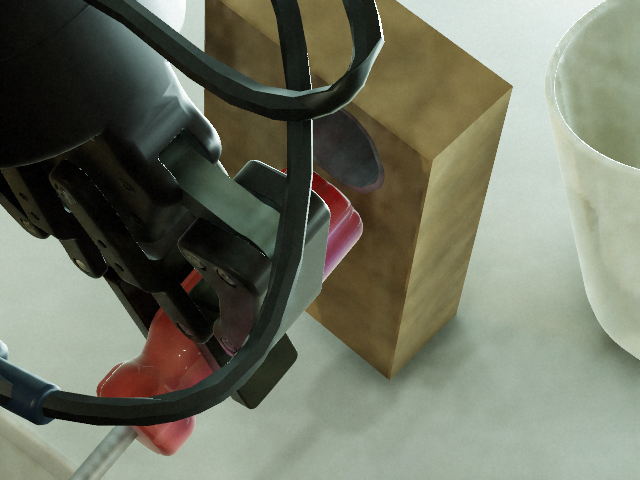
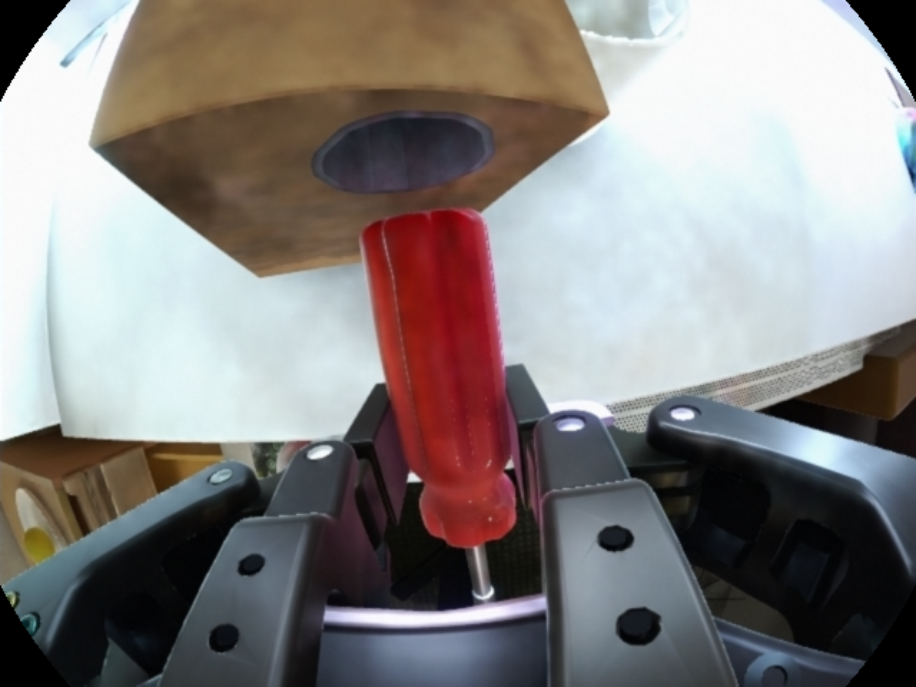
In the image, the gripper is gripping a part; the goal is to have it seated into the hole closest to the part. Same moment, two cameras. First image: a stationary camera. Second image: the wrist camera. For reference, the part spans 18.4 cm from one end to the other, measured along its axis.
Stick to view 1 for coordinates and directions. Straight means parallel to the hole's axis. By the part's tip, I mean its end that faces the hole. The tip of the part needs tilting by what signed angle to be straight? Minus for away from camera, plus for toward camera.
-9°
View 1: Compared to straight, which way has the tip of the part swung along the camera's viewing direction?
Toward the camera
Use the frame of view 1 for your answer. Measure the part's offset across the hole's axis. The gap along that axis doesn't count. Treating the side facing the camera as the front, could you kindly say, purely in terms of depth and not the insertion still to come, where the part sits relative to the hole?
Behind it
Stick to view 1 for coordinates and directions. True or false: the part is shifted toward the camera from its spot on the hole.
False
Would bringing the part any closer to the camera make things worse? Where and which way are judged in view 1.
No
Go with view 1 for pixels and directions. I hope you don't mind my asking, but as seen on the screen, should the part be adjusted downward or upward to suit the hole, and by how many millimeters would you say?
Upward, 10 mm
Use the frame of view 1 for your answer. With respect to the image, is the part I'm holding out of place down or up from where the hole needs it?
down
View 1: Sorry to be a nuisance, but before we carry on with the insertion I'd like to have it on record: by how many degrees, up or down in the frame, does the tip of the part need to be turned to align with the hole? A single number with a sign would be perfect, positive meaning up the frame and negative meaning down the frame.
-7°
